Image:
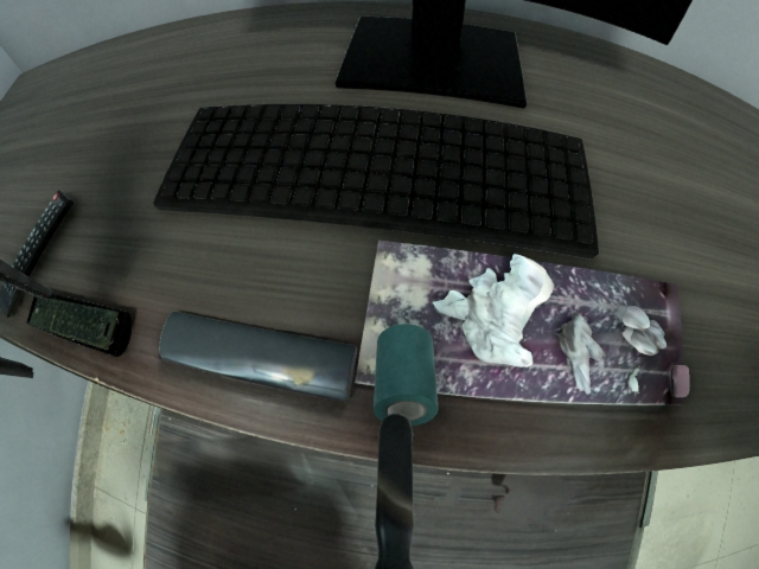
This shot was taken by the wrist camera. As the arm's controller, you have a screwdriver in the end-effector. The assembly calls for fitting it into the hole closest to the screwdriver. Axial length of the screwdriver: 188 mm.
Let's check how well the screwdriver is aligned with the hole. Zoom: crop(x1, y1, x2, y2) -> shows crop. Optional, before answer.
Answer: crop(280, 350, 460, 530)
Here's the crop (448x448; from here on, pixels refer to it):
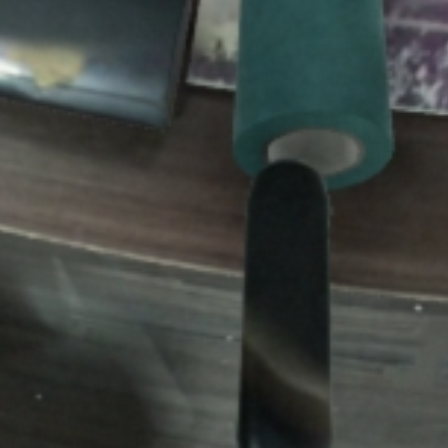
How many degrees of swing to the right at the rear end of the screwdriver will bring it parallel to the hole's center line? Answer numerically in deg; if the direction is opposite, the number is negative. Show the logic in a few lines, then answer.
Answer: Leading end at (288, 164)
50 mm back along its center line: (285, 375)
If it were straight, that would be at (285, 374)
The difference has a component of 0.2 px to the right
At about 5.11 px/mm, that's 0.2 / 5.11 = 0.0 mm
Its rear end leans asin(0.0 / 50) = 0° that way
Final answer: 0
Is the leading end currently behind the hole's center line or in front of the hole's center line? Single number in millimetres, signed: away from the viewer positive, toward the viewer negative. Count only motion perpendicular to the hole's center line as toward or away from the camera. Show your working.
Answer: Leading end at (288, 164), hole at (313, 153)
Gap along the axis ≈ 3.2 mm
Pushed straight in, it lands at (288, 152)
Its miss has a component of 1.1 px toward the viewer
Scale that way ≈ 2.23 px/mm
Offset = 1.1 / 2.23 = 0.5 mm
Final answer: -0.5
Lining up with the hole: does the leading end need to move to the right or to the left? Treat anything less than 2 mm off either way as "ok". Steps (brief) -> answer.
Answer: Leading end at (288, 164), hole at (313, 153)
Gap along the axis ≈ 3.2 mm
Pushed straight in, it lands at (288, 152)
Its miss has a component of 24.9 px to the left
Scale that way ≈ 4.42 px/mm
Offset = 24.9 / 4.42 = 5.6 mm
Final answer: right
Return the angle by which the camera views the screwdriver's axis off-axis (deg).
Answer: 60°
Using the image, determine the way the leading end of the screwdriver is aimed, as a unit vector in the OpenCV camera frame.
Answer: [0.03, -0.64, 0.77]
